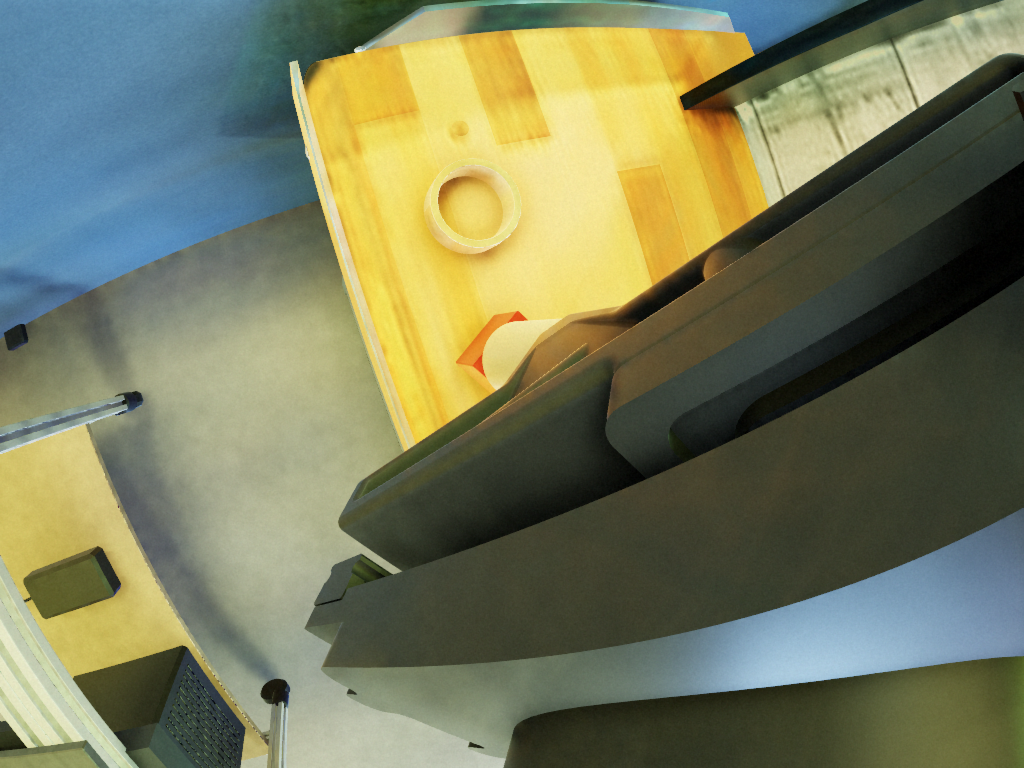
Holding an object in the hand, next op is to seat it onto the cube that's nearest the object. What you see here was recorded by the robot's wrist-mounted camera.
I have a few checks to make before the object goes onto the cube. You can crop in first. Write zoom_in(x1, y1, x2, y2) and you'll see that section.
zoom_in(420, 240, 620, 440)
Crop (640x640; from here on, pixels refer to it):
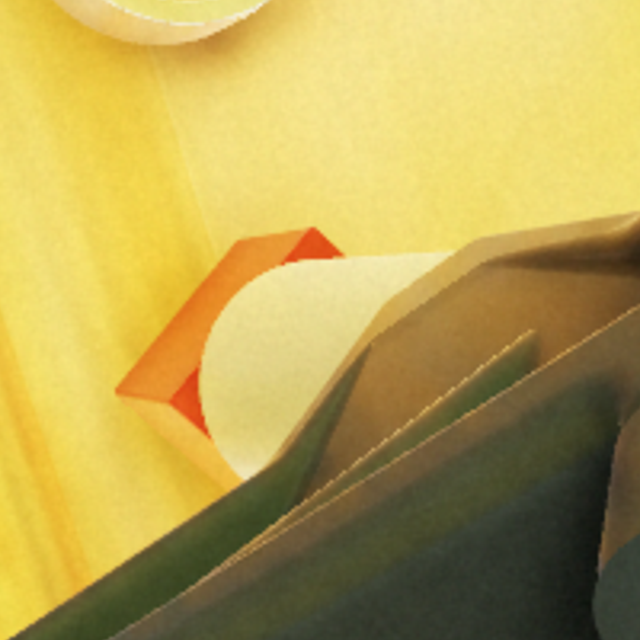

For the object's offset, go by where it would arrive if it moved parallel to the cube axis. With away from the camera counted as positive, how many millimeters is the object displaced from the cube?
-2.9 mm

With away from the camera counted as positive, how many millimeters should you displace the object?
2.9 mm

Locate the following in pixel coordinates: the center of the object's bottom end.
(313, 381)

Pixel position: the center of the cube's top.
(329, 389)

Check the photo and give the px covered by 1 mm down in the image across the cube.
8.3

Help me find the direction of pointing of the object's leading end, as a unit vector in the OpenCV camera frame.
[-0.34, -0.09, 0.94]

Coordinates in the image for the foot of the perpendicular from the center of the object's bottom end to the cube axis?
(335, 390)

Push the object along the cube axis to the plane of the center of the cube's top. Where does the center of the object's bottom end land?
(307, 381)
